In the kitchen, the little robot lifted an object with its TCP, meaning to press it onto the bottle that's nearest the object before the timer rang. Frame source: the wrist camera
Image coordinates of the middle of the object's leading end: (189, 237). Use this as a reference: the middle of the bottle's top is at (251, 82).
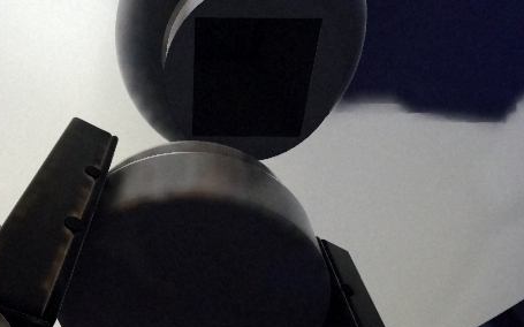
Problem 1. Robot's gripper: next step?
Shift the object 14.7 mm to the right and 18.0 mm nearer to the camera. Then push it straight on.
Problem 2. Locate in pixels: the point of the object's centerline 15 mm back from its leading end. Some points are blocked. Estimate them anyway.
(188, 301)
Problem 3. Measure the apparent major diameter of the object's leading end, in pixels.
212 px
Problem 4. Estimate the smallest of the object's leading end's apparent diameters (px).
167 px
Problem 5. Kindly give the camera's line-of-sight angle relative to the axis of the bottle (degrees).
19.6°
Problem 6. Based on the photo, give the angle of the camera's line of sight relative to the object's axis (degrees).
38.2°
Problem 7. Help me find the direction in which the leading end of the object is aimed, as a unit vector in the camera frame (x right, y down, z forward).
[0.04, -0.60, 0.80]
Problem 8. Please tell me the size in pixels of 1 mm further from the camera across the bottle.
5.6
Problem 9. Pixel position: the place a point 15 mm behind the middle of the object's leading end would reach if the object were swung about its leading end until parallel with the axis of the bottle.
(190, 302)
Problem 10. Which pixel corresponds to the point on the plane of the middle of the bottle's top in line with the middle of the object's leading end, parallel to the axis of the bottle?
(188, 181)
